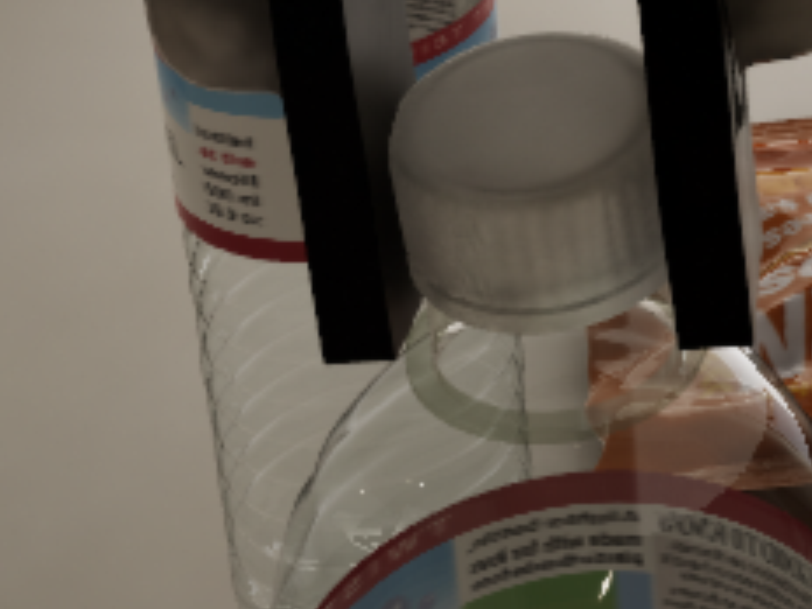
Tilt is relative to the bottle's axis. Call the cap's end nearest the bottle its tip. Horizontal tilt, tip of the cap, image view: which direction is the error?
Right
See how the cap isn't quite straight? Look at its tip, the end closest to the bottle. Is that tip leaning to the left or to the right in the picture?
Right
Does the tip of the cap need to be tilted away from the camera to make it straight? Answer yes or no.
no
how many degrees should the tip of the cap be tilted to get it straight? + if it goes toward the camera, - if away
+8°
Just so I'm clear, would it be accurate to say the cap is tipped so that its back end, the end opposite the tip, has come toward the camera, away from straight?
Yes
